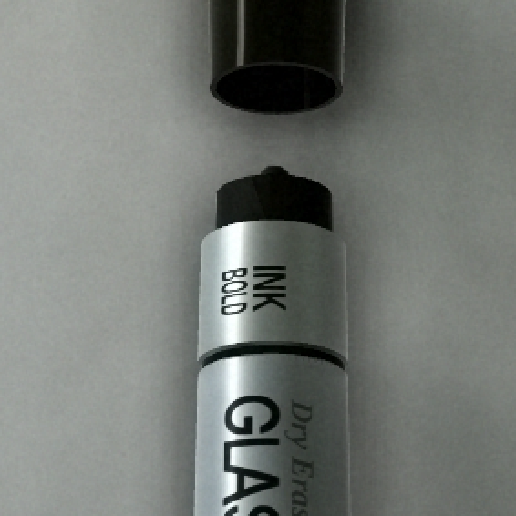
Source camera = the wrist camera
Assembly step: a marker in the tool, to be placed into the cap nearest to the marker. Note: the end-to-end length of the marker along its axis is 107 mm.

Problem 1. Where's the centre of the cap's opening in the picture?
x=276, y=89

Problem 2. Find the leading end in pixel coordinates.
x=274, y=166

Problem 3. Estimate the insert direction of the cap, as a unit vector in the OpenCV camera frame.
[0.01, -0.89, 0.46]

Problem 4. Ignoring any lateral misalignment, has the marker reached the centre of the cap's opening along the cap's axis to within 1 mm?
no

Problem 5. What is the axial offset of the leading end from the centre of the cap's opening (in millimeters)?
11.6 mm

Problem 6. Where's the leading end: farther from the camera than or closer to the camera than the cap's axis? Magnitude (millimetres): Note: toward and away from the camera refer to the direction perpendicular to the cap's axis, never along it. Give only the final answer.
closer, 4.8 mm

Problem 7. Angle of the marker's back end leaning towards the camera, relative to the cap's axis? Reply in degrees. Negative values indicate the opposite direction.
3.4

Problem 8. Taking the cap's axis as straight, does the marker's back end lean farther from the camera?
no
